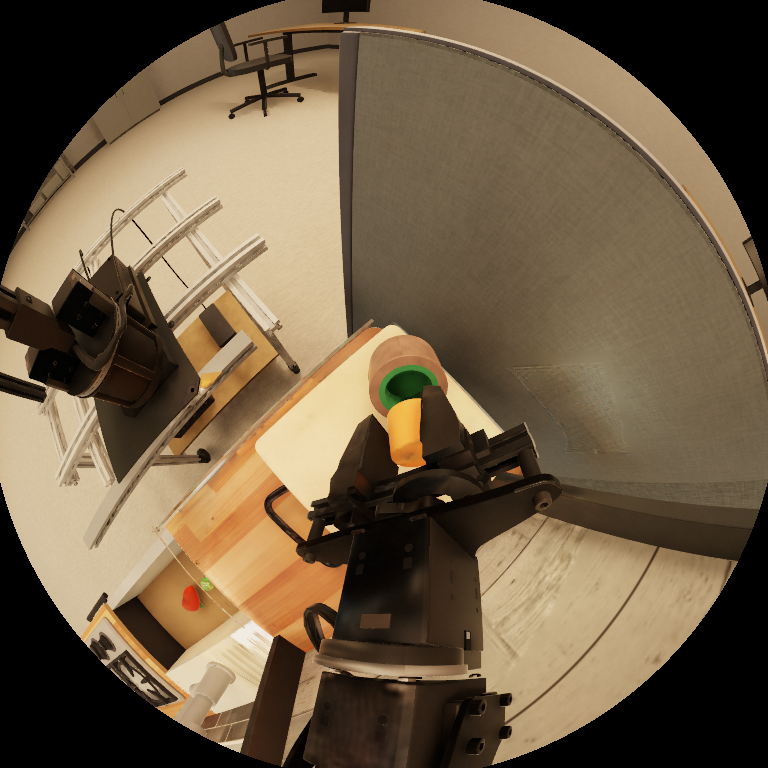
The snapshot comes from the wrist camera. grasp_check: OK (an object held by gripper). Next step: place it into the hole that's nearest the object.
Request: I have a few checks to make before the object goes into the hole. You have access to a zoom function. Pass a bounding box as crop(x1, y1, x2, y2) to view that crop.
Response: crop(320, 330, 460, 470)
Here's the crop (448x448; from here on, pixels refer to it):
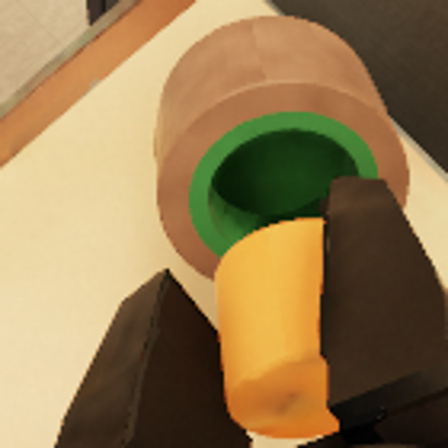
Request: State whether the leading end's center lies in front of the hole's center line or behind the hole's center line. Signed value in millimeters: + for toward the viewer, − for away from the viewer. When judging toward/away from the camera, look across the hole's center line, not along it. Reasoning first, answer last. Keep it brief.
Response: Leading end at (295, 270), hole at (285, 197)
Gap along the axis ≈ 18.2 mm
Pushed straight in, it lands at (283, 209)
Its miss has a component of 12.1 px away from the viewer
Scale that way ≈ 4.6 px/mm
Offset = 12.1 / 4.6 = 2.6 mm
Answer: -2.6
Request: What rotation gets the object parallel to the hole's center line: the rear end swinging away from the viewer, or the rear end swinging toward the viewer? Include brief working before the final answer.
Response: Leading end at (295, 270)
20 mm back along its center line: (314, 372)
If it were straight, that would be at (312, 351)
The difference has a component of 23.5 px away from the viewer
At about 4.78 px/mm, that's 23.5 / 4.78 = 4.9 mm
Its rear end leans asin(4.9 / 20) = 14° that way, so its leading end points toward the viewer
Answer: Toward
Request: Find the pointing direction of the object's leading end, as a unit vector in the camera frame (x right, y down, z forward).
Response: [-0.08, -0.70, 0.71]
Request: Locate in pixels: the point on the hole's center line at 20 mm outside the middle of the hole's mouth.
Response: (299, 263)
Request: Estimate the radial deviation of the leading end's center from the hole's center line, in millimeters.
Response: 2.8
